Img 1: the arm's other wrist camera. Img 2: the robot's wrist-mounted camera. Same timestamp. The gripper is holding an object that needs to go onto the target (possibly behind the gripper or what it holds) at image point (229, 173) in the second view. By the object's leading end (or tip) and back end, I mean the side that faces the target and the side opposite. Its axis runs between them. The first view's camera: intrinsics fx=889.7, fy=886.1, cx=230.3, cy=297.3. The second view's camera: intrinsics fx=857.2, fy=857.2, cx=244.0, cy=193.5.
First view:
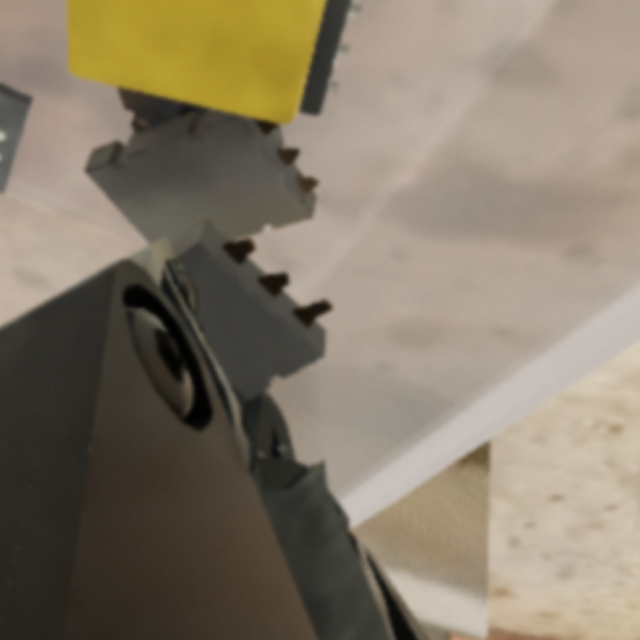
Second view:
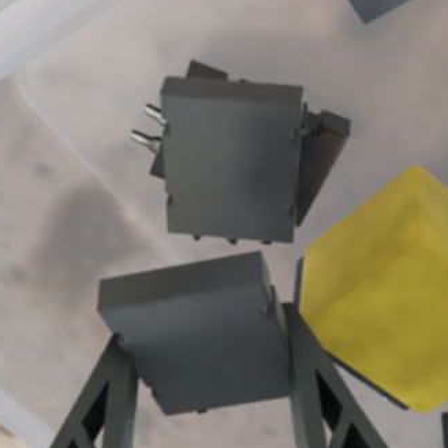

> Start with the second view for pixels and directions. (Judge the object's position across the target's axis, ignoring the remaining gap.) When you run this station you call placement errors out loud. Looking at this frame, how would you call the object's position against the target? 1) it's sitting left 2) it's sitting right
2

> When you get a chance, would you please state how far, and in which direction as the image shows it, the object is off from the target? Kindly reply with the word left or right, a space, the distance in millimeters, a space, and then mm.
right 1.4 mm

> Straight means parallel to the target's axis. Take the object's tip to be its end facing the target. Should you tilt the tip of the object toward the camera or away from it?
away

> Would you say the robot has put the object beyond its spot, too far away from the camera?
Yes

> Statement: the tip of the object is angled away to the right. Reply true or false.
false

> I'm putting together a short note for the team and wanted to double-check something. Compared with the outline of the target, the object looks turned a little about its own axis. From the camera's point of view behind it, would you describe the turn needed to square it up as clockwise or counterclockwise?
Clockwise
